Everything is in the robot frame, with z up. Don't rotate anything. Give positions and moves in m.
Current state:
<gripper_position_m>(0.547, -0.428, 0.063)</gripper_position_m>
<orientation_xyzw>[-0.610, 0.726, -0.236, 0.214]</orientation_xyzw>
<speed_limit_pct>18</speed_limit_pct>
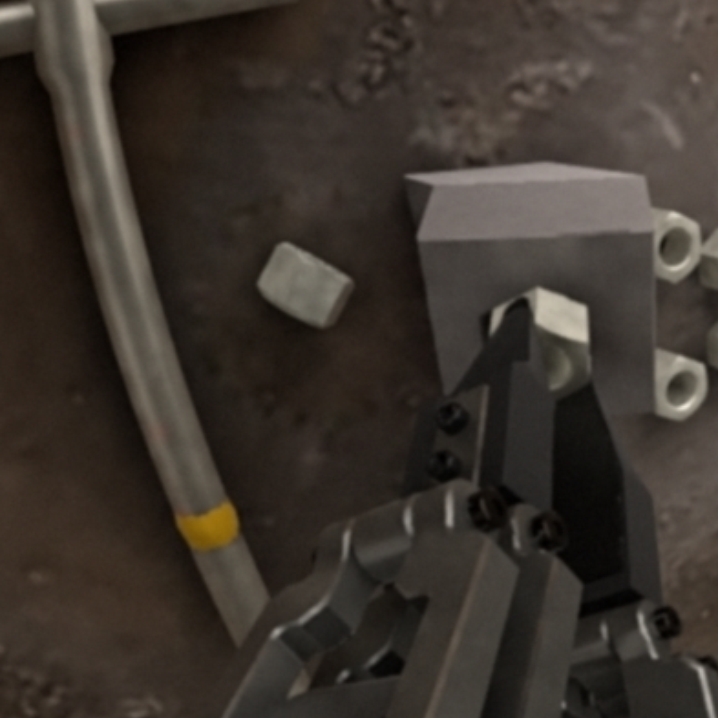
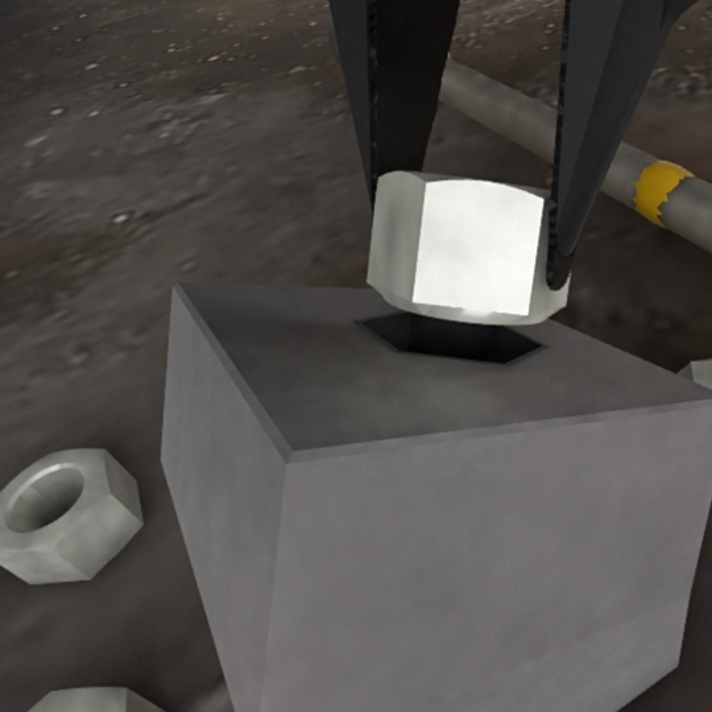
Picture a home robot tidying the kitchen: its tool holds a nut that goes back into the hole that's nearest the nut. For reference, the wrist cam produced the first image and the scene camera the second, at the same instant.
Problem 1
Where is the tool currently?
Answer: (0.547, -0.428, 0.063)
